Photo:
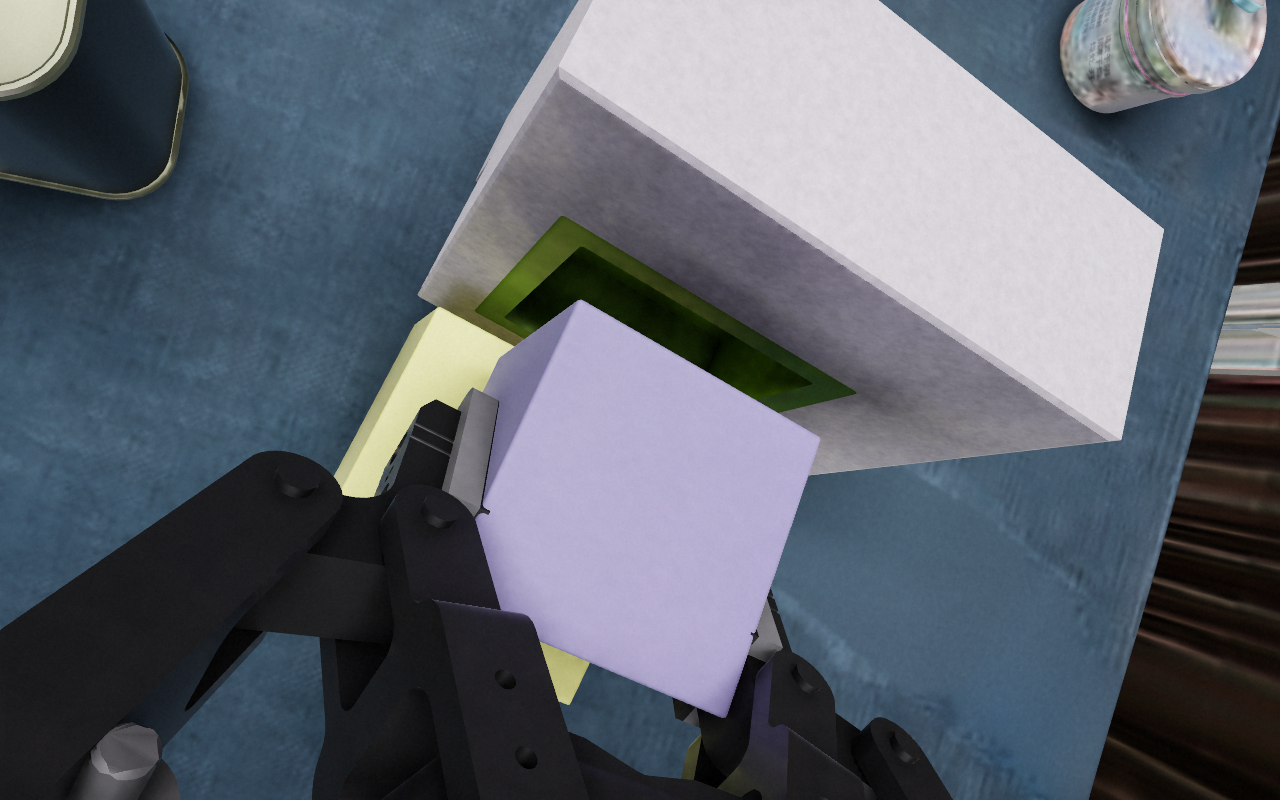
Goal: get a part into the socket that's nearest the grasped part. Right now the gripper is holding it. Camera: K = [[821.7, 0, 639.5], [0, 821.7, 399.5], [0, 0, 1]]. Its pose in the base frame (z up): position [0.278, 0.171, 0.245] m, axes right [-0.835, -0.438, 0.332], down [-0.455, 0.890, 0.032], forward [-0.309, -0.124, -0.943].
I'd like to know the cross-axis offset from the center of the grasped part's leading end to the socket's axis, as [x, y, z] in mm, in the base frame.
[-2.7, 4.1, -20.0]

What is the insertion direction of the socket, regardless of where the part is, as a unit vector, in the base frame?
[0.00, -0.98, -0.20]

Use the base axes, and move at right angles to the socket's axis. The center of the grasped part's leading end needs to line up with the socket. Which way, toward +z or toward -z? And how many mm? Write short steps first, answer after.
Move to the right ≈ -3.9 mm, along [-0.95, -0.06, 0.31]
Move further from the camera ≈ 20.2 mm, along [-0.32, 0.19, -0.93]
z: -3.9 × 0.31 + 20.2 × -0.93 = -20.0 mm
Answer: -z, 20.0 mm

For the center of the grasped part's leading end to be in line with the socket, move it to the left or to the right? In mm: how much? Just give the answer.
Left, 3.9 mm

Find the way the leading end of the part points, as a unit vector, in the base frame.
[0.00, -0.98, -0.19]

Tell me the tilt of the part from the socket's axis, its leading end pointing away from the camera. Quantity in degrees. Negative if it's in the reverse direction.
0

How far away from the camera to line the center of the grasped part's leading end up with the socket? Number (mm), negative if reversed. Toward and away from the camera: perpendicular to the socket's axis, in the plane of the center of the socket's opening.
20.2

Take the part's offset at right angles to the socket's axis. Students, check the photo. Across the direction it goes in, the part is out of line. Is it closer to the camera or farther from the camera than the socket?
Closer
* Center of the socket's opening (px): [644, 347]
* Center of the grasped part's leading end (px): [646, 393]
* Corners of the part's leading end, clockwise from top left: [499, 356], [579, 296], [823, 437], [691, 458]
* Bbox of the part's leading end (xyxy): [499, 296, 823, 458]
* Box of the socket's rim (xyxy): [503, 245, 814, 418]
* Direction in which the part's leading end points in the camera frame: [0.37, -0.88, 0.30]
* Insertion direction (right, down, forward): [0.36, -0.88, 0.31]
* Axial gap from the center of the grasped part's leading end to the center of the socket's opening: 16.6 mm
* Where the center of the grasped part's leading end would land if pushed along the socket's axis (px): [676, 320]
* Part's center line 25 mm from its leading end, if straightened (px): [597, 511]
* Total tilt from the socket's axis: 1°
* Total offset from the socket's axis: 20.5 mm
